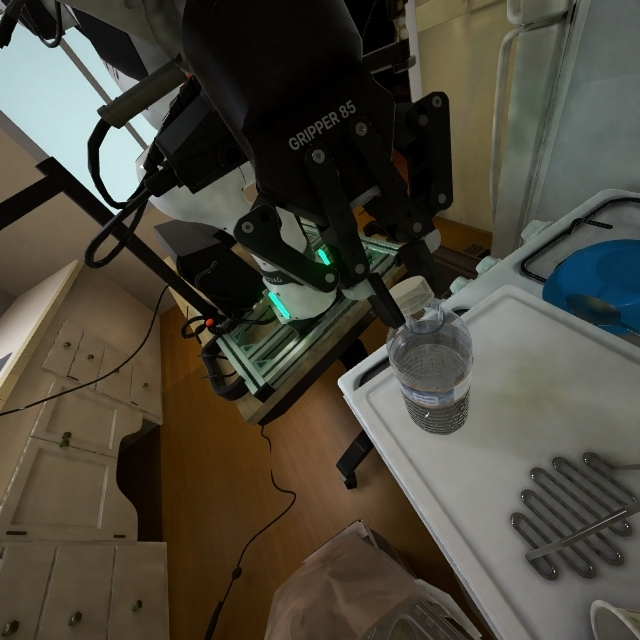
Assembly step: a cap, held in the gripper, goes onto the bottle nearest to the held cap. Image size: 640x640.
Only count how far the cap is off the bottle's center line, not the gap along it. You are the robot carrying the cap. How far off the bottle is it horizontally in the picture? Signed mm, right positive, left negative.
-4.9 mm
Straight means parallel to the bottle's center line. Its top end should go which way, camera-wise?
Toward the camera.
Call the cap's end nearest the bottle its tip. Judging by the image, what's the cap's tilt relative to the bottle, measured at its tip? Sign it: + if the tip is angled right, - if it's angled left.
17°
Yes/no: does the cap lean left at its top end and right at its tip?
yes
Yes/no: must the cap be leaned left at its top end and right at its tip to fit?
no
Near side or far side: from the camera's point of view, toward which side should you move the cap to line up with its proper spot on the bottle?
Far side
